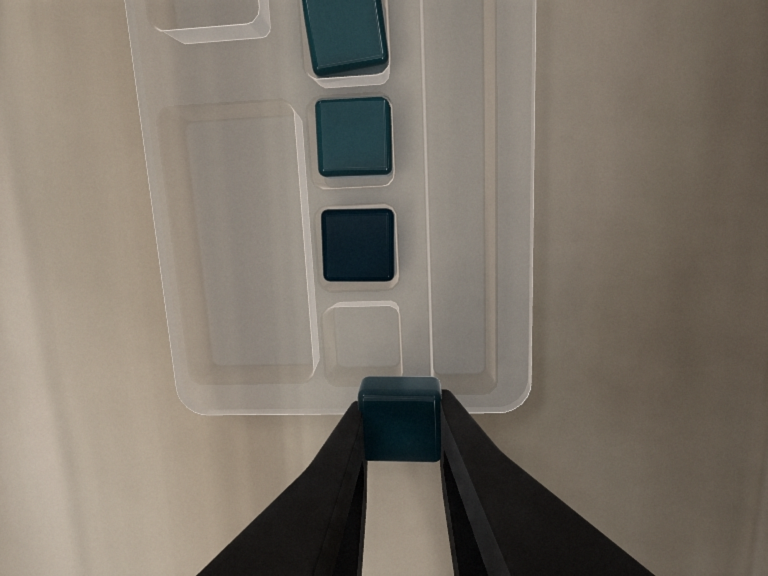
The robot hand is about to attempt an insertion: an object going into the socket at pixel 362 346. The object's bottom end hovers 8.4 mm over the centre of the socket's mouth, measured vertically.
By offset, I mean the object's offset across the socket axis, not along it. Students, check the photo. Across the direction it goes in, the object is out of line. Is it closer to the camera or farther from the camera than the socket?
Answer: Farther

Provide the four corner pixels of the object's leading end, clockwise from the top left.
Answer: (361,373), (439,373), (440,440), (366,439)

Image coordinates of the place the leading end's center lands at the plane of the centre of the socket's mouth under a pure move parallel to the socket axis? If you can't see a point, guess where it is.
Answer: (402,394)

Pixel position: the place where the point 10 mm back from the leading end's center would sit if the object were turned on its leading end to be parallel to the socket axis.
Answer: (400,425)

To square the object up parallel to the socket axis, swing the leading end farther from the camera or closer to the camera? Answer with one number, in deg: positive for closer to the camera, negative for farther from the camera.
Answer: -8

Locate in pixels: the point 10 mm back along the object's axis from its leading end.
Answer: (399,430)

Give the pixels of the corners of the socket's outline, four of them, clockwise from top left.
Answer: (320,307), (400,305), (403,385), (326,386)

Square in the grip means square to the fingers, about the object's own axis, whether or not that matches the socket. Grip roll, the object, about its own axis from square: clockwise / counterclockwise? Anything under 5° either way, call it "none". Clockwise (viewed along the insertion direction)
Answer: none

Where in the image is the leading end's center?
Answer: (401,407)

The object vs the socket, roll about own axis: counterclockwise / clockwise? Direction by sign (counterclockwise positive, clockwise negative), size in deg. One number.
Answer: -1

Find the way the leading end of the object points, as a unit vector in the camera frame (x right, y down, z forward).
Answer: [0.09, -0.30, 0.95]
